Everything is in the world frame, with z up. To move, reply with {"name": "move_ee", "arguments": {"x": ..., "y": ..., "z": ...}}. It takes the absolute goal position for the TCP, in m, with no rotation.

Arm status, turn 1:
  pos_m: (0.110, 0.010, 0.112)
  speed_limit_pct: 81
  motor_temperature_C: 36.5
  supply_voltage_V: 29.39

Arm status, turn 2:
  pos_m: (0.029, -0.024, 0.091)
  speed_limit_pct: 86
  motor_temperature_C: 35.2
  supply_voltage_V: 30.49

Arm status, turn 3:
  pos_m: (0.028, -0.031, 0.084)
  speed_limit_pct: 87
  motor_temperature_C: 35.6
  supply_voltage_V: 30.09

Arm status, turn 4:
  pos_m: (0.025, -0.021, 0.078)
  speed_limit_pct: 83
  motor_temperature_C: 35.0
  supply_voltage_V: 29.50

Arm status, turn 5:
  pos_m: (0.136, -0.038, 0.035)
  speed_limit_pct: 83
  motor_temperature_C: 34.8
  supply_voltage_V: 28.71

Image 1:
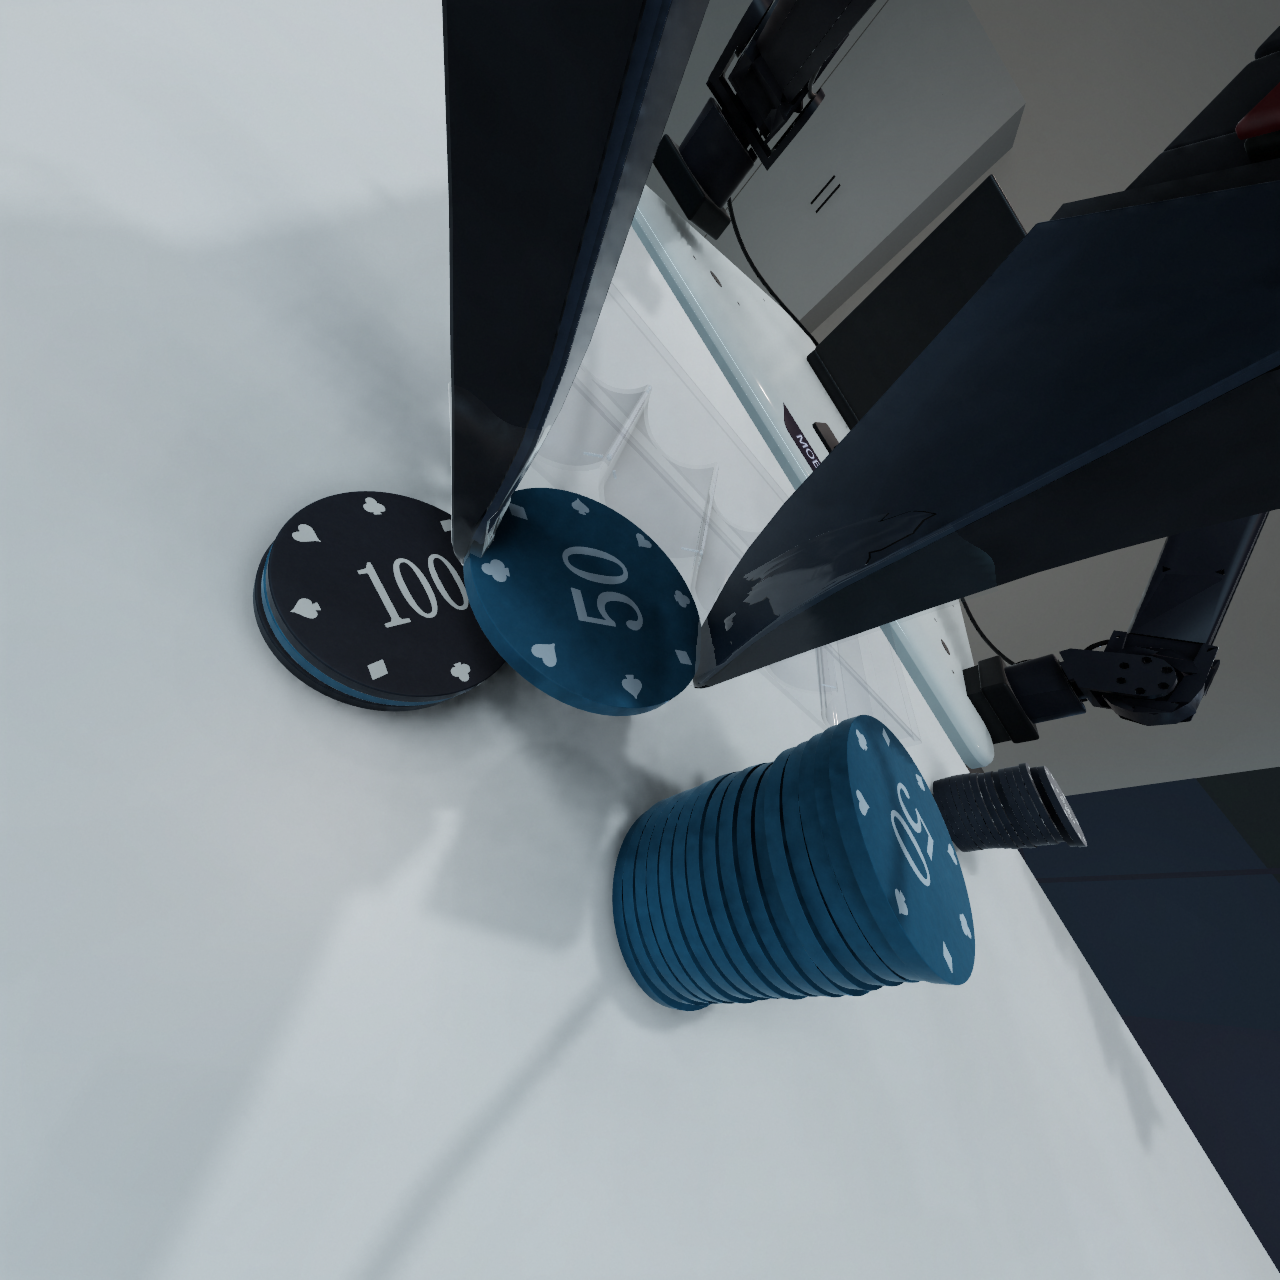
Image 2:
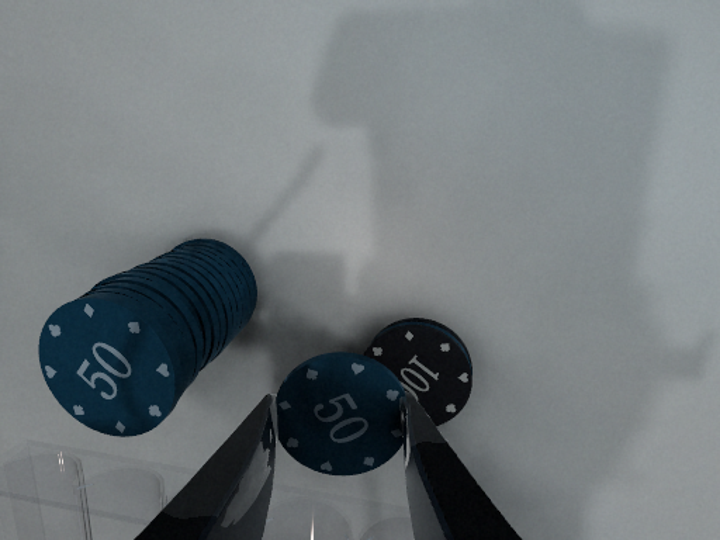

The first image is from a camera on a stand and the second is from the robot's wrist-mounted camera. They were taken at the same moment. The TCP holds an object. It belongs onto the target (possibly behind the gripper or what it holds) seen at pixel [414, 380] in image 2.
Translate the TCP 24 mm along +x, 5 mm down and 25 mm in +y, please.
{"name": "move_ee", "arguments": {"x": 0.160, "y": -0.013, "z": 0.030}}
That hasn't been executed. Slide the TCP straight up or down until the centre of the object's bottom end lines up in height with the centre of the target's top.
{"name": "move_ee", "arguments": {"x": 0.136, "y": -0.038, "z": 0.011}}
